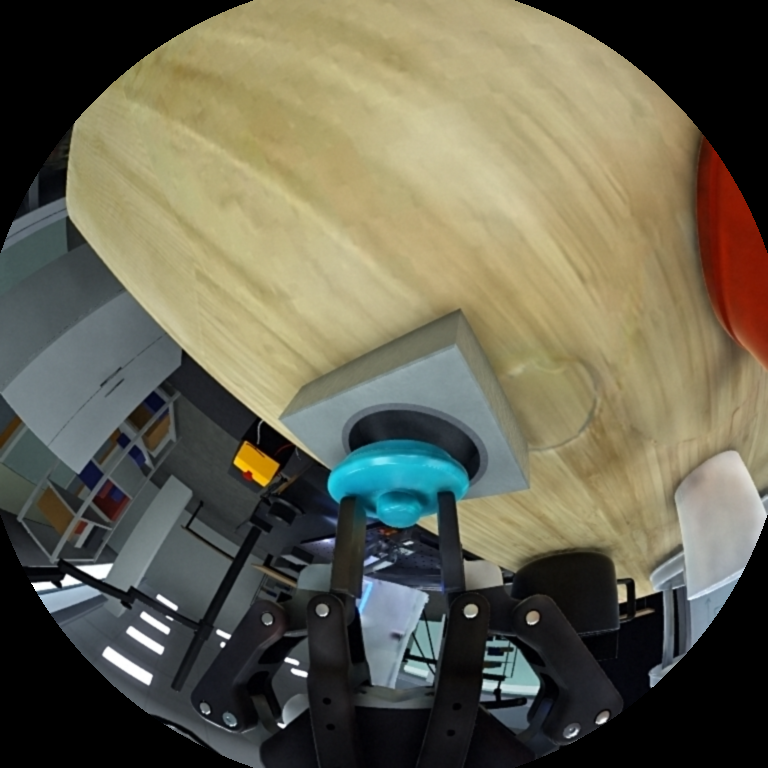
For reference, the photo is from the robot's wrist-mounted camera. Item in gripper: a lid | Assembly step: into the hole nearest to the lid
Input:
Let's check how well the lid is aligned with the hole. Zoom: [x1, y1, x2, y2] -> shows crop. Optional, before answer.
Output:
[230, 320, 510, 600]
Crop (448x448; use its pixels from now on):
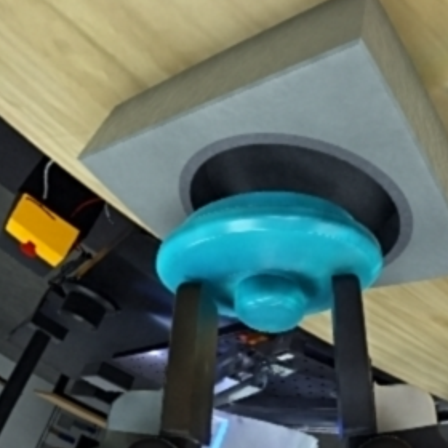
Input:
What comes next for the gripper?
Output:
Swing the lid's tail end 16° left, pivoting on its leading end. Move the lid 4 mm right and 3 mm closer to the camera. Then slide it straight in.
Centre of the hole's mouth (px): (290, 221)
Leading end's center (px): (268, 243)
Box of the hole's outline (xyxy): [189, 143, 399, 275]
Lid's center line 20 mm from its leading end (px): (269, 313)
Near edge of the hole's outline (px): (313, 148)
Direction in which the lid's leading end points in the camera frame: [0.02, -0.66, 0.75]
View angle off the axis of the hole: 55°
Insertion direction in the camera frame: [0.28, -0.62, 0.73]
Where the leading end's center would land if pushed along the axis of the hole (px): (274, 222)
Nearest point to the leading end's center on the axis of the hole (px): (285, 241)
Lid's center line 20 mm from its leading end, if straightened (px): (246, 309)
